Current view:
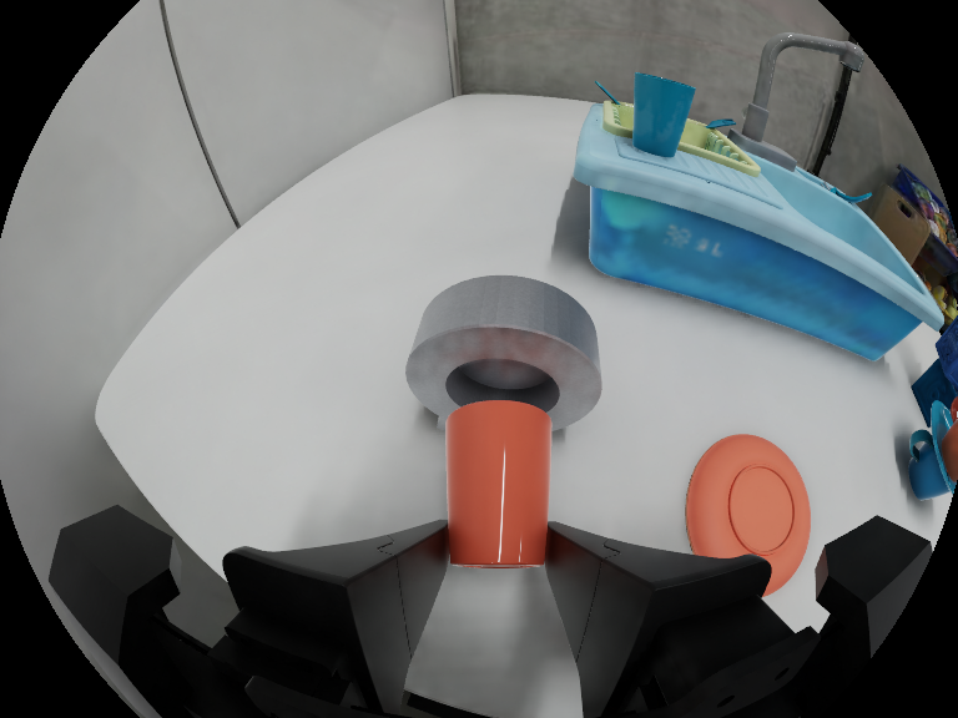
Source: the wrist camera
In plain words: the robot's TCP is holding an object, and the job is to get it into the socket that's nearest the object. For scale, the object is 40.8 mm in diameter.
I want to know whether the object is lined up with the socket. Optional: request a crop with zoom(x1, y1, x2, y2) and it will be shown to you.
zoom(350, 280, 700, 630)
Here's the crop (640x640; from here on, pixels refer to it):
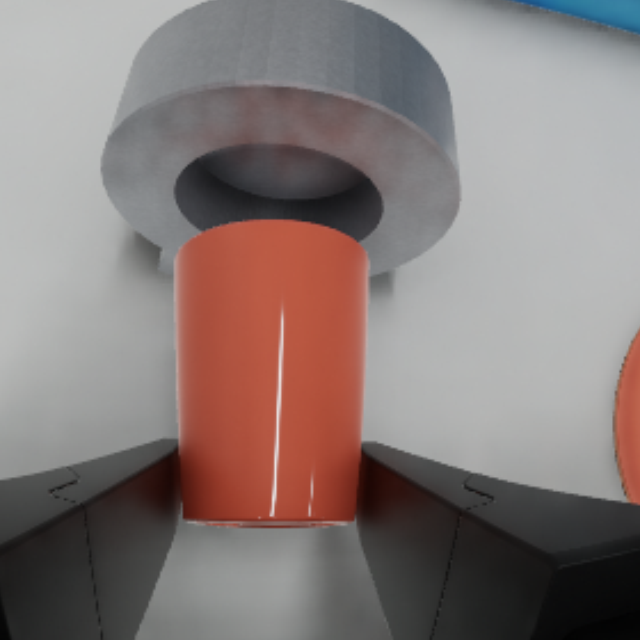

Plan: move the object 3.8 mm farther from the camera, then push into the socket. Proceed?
No. That move goes the wrong way. Tilt the object's rear end 6 degrees left, pivoting on its leading end. Move the object 3.8 mm closer to the camera. Then slide it straight in.

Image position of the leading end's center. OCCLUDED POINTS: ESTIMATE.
(271, 267)

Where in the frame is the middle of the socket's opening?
(277, 207)

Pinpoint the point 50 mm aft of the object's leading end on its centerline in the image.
(269, 508)

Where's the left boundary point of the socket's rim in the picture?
(174, 196)

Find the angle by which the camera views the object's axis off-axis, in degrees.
64 degrees

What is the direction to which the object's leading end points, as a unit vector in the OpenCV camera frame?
[0.03, -0.79, 0.61]

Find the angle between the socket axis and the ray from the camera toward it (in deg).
58 degrees

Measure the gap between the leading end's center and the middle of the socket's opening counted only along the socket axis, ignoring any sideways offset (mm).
12.6 mm

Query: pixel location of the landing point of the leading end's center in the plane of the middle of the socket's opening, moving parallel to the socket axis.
(277, 216)

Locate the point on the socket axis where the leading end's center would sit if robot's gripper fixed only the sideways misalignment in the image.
(272, 259)
